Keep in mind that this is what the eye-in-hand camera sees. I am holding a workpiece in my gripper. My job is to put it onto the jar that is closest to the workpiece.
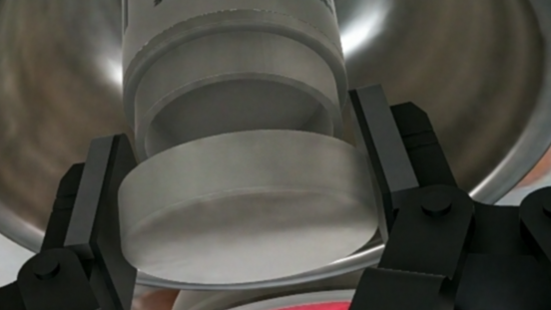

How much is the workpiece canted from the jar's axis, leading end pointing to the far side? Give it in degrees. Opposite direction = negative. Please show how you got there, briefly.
If it were straight, the workpiece would be seen about 54° from end-on
It's seen about 66° from end-on
Its tail end leans 66 - 54 = 12° to the far side, so its leading end points to the near side
=> -12
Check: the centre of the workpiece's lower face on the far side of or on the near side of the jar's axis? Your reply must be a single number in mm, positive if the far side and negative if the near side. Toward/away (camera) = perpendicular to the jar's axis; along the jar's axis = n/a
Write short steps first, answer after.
Leading end at (242, 187), jar at (238, 142)
Gap along the axis ≈ 9.2 mm
Pushed straight on, it lands at (239, 151)
Its miss has a component of 8.9 px to the far side
Scale that way ≈ 2.95 px/mm
Offset = 8.9 / 2.95 = 3.0 mm
=> 3.0
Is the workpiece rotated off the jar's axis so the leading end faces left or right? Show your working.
Leading end at (242, 187)
10 mm back along its center line: (248, 232)
If it were straight, that would be at (246, 228)
The difference has a component of 1.5 px right
At about 5.06 px/mm, that's 1.5 / 5.06 = 0.3 mm
Its tail end leans asin(0.3 / 10) = 2° that way, so its leading end points left
=> left
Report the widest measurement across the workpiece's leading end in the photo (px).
253 px
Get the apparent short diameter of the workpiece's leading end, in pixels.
100 px
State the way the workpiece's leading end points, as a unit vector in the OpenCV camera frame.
[-0.07, -0.91, 0.41]
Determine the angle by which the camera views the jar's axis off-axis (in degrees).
52°
